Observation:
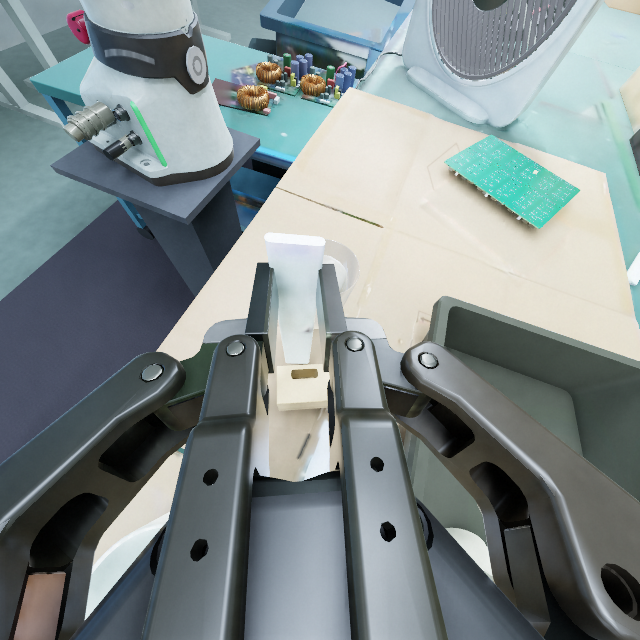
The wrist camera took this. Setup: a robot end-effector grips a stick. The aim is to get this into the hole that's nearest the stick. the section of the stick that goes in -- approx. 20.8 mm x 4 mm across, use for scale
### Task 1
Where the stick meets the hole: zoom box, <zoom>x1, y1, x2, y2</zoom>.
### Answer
<zoom>230, 310, 330, 410</zoom>
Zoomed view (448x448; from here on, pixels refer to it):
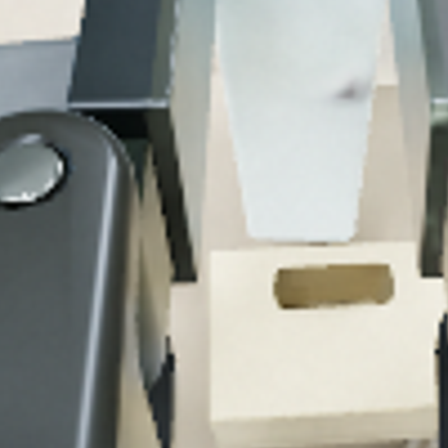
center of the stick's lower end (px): (301, 230)
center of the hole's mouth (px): (334, 285)
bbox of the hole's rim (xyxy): [273, 262, 394, 309]
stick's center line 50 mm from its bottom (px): (303, 142)
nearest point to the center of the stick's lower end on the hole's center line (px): (341, 250)
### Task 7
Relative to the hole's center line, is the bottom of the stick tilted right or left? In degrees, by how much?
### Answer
right, 1 deg
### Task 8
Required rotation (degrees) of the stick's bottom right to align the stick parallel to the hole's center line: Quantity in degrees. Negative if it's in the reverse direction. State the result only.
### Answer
-1
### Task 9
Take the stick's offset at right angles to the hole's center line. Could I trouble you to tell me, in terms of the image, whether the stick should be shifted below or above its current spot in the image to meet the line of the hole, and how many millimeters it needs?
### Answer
Below, 3.8 mm
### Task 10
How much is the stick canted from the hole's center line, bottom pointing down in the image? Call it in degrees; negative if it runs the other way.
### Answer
-1
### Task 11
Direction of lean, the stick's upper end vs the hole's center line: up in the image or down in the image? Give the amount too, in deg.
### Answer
down, 1 deg
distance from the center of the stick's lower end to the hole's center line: 8.7 mm
